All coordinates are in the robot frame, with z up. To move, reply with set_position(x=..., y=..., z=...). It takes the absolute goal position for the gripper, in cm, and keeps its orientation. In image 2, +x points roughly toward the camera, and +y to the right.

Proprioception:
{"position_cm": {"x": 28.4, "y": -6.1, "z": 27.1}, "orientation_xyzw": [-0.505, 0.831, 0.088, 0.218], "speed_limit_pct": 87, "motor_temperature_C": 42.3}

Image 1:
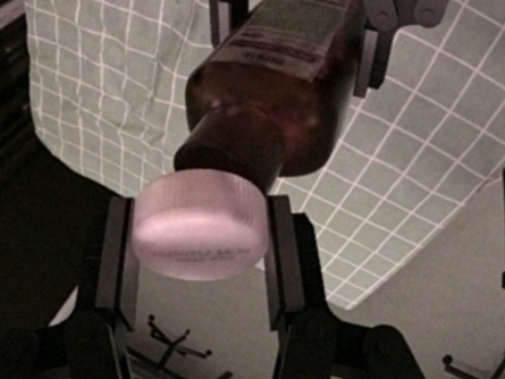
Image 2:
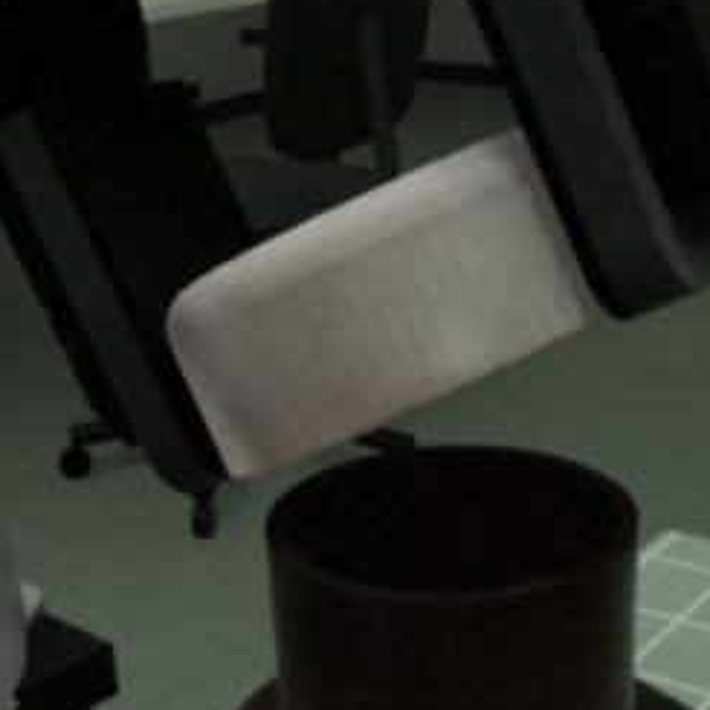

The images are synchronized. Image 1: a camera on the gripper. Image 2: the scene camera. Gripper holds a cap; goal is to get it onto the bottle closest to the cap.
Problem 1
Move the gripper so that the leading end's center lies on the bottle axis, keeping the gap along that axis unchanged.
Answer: set_position(x=28.4, y=-6.1, z=27.1)

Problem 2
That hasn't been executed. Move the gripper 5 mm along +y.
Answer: set_position(x=28.4, y=-5.6, z=27.1)
